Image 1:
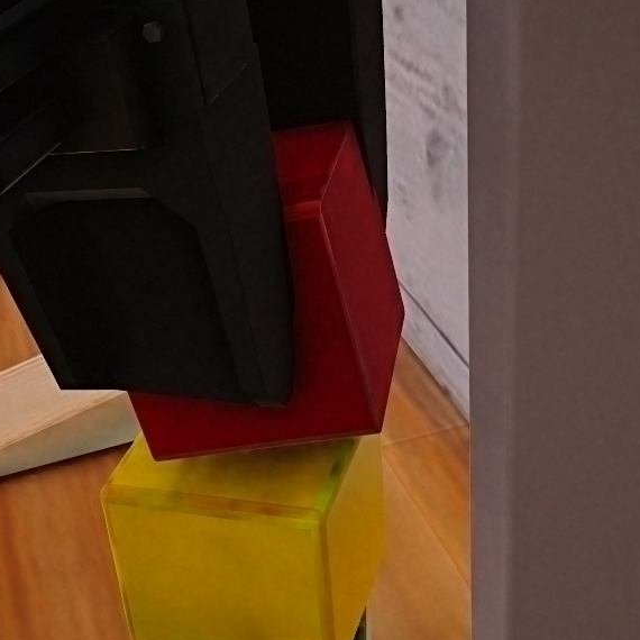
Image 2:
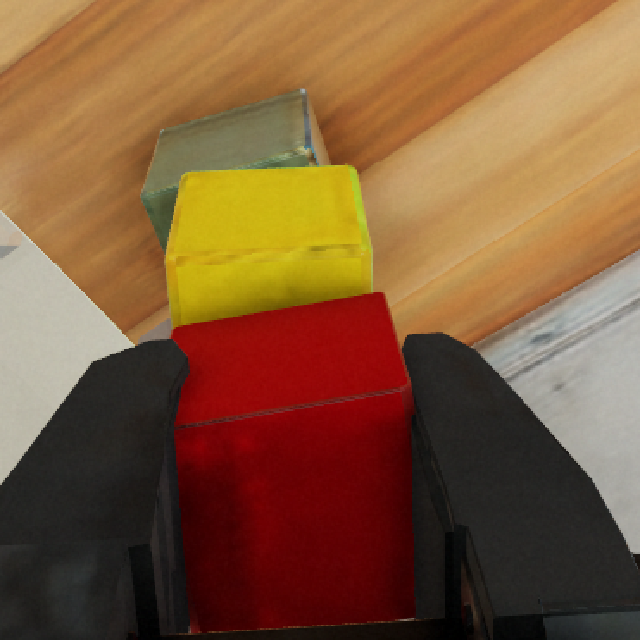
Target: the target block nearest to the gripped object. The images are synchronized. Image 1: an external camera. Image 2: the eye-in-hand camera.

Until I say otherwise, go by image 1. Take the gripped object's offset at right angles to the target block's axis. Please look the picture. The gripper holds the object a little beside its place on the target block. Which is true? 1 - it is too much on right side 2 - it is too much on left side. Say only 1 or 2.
1
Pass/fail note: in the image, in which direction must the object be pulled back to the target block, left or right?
Left
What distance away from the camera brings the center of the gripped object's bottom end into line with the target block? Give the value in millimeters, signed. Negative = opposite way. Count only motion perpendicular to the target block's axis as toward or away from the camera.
-0.5
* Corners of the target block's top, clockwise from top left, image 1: [181, 365], [381, 384], [322, 519], [94, 490]
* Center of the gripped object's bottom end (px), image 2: [295, 401]
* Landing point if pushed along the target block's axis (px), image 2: [294, 373]
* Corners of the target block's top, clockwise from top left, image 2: [162, 257], [373, 248], [375, 419], [180, 429]
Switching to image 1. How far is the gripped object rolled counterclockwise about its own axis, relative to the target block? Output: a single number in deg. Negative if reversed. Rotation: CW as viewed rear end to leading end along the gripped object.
7
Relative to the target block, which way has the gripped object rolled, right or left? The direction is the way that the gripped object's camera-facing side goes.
Right
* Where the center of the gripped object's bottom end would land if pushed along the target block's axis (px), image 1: [291, 426]
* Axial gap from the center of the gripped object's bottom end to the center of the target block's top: 6.4 mm
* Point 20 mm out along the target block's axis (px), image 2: [273, 435]
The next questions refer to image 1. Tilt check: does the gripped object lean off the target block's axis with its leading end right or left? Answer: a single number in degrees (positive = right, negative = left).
10
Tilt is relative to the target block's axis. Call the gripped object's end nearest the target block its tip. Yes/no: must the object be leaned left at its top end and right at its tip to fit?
no
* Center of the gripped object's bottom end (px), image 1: [287, 385]
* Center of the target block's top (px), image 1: [244, 434]
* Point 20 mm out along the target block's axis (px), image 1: [226, 299]
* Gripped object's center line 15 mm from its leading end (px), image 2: [297, 458]
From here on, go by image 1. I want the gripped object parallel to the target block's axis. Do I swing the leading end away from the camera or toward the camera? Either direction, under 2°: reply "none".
Away
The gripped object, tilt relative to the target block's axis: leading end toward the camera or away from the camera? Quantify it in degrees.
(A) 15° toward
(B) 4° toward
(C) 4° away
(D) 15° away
B
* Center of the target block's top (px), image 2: [273, 341]
